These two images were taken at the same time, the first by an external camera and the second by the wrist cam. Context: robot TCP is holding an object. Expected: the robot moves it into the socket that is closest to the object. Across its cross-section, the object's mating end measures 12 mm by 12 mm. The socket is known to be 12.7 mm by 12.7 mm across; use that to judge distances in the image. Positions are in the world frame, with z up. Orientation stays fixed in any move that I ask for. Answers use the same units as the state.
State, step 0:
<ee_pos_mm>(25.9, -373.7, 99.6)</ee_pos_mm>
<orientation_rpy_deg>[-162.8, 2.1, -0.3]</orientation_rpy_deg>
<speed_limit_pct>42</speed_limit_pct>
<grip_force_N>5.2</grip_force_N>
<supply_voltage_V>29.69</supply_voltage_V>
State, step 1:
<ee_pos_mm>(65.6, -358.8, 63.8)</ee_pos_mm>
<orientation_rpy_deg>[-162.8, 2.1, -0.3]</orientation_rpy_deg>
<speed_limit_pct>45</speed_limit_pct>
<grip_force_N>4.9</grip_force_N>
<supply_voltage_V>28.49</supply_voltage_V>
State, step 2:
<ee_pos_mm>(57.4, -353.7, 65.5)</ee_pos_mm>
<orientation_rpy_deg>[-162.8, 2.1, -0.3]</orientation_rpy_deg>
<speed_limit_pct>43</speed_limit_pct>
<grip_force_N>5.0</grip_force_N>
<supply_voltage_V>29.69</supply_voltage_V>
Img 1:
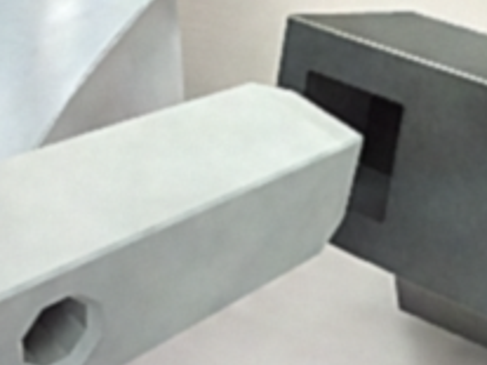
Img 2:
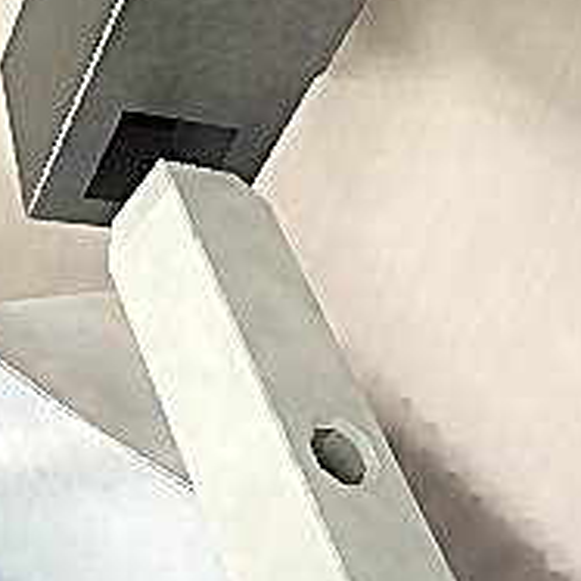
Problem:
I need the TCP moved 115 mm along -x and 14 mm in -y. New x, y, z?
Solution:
(-57.6, -367.7, 65.5)
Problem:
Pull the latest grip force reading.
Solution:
5.0 N
